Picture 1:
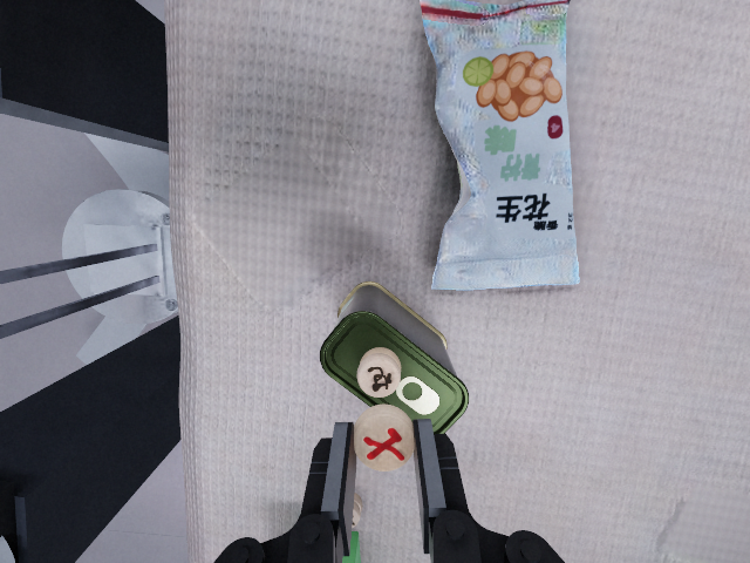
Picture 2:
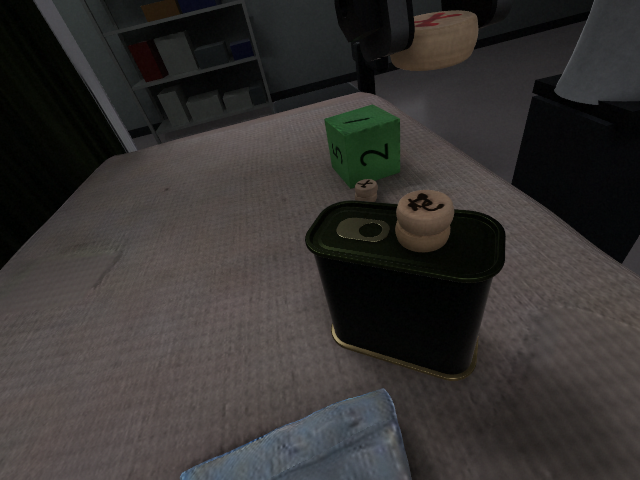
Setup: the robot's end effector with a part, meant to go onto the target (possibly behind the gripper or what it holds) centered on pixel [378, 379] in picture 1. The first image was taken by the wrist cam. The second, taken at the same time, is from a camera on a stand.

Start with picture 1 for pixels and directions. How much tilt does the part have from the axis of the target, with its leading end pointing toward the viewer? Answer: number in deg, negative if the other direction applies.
-4

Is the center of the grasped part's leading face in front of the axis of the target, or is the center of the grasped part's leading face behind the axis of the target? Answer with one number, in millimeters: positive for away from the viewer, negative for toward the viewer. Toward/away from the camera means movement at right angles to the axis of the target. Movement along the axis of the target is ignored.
-6

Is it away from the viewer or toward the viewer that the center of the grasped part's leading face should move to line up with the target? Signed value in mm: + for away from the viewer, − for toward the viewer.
+6

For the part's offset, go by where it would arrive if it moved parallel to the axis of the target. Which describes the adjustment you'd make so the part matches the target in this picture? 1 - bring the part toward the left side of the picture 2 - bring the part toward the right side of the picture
1

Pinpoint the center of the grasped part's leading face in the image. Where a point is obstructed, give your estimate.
[384, 430]

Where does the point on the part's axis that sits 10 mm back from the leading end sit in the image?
[384, 444]

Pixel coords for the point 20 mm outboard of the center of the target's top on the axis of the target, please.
[377, 397]

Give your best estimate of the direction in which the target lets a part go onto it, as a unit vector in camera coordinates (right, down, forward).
[0.03, -0.20, 0.98]

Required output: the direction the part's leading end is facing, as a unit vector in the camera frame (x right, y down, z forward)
[0.03, -0.13, 0.99]

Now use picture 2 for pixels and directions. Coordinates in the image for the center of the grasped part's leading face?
[430, 59]

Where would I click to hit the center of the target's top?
[424, 202]

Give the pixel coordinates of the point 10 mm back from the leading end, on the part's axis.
[433, 20]

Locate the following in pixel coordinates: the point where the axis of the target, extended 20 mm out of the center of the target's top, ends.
[426, 161]

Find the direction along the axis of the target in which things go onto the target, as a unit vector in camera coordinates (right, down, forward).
[0.19, 0.75, 0.63]

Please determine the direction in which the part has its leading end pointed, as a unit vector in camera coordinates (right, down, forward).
[0.17, 0.71, 0.68]

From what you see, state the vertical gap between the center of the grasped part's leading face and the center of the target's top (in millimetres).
58 mm

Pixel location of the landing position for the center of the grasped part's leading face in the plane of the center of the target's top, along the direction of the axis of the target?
[424, 211]

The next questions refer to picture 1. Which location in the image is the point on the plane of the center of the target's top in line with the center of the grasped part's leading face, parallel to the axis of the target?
[384, 369]
